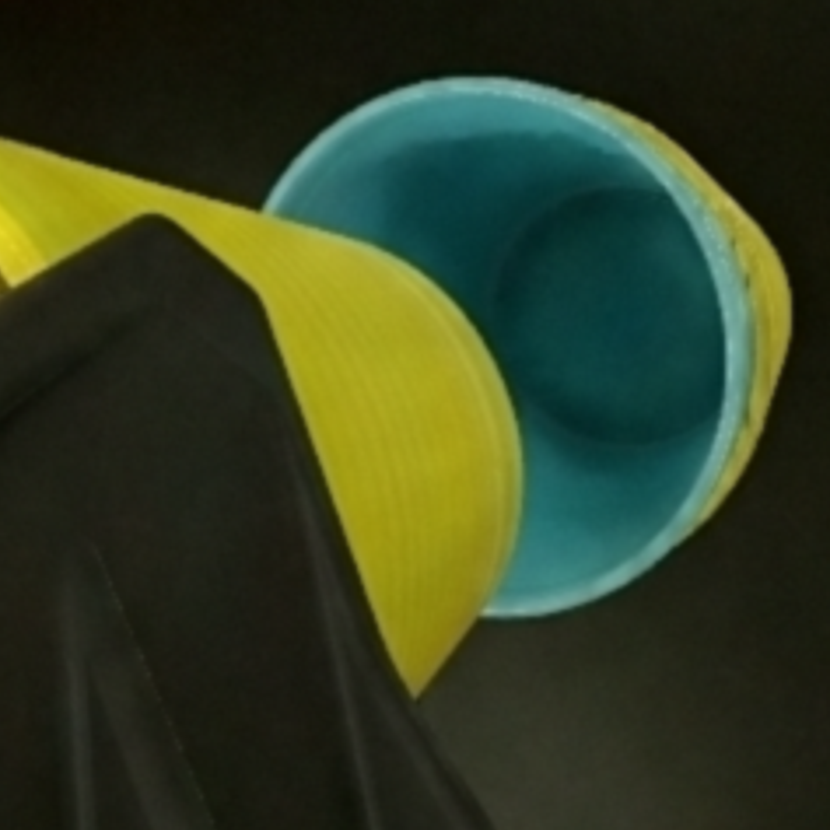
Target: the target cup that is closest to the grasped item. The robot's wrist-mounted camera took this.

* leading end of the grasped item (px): (312, 452)
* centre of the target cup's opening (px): (456, 346)
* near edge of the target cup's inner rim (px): (715, 279)
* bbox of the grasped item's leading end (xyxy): [138, 233, 527, 674]
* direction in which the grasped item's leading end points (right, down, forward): [0.59, -0.01, 0.81]
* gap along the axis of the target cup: 35.1 mm
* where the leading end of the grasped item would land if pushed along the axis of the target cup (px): (430, 417)
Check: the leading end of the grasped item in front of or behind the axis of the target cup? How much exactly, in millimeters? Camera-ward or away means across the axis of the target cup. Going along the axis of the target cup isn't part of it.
behind, 7.0 mm
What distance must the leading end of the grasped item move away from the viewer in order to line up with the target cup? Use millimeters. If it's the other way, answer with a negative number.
-7.0
